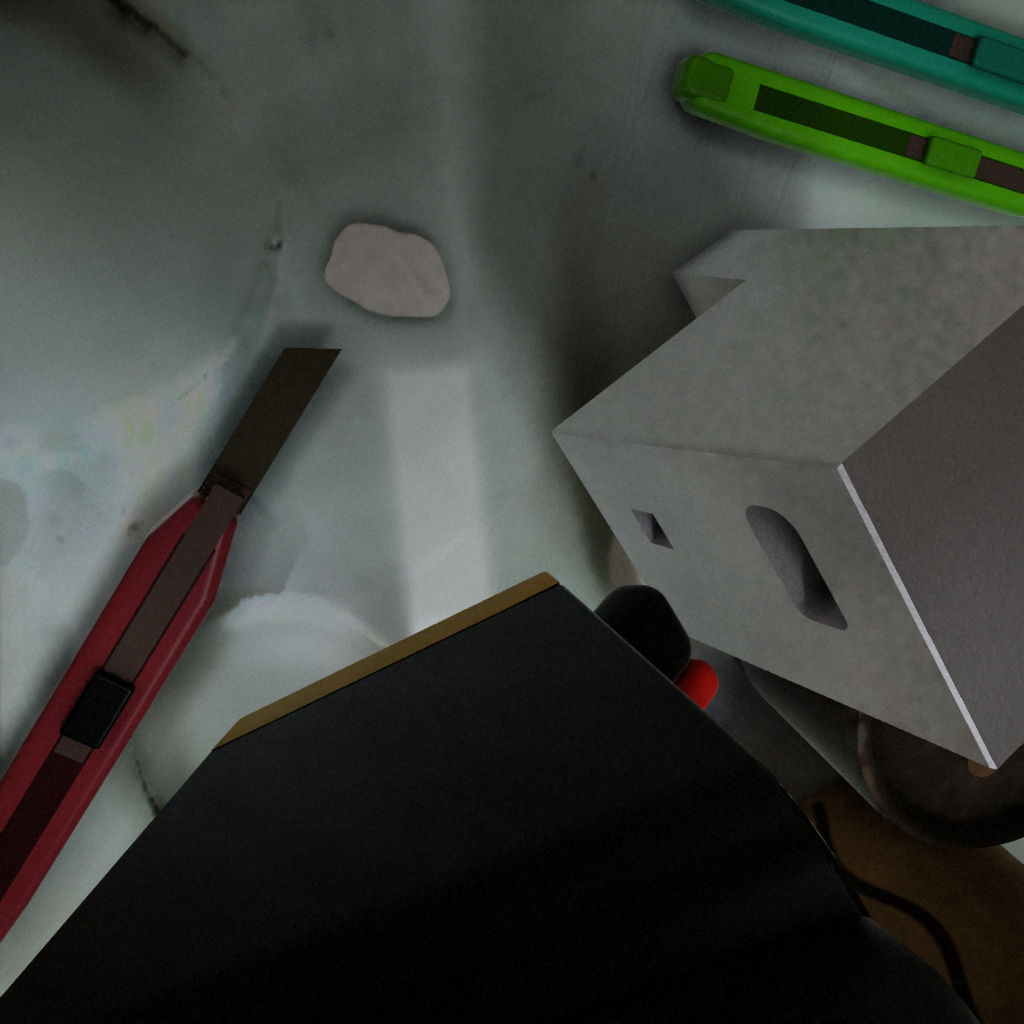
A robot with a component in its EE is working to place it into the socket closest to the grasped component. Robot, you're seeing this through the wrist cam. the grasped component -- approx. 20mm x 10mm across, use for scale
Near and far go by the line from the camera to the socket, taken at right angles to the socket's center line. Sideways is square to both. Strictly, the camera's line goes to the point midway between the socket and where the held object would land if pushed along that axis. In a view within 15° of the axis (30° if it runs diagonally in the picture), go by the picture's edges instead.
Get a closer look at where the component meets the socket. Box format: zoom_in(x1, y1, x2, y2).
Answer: zoom_in(550, 460, 930, 840)
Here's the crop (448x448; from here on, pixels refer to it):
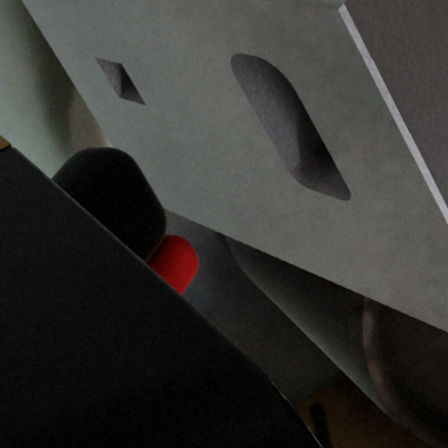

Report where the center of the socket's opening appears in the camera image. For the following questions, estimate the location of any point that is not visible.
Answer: [287, 126]

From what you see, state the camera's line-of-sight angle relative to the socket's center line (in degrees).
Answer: 66

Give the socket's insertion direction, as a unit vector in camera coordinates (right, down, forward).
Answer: [0.76, -0.60, 0.24]

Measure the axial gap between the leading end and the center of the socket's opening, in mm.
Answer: 16.6

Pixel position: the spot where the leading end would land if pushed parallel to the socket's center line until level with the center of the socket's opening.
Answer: [244, 113]

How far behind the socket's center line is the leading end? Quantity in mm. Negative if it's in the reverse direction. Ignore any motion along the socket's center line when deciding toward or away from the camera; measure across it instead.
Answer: 6.5

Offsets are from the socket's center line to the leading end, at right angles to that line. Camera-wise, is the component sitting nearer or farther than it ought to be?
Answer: farther

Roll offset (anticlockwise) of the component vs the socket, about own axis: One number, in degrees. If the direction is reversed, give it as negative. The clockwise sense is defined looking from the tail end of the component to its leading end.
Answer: -1

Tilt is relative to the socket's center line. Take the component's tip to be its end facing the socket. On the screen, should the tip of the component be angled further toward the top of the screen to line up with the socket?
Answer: No

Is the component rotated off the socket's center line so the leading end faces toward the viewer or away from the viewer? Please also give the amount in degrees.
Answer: 16 deg away

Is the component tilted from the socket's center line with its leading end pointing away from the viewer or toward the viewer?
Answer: Away
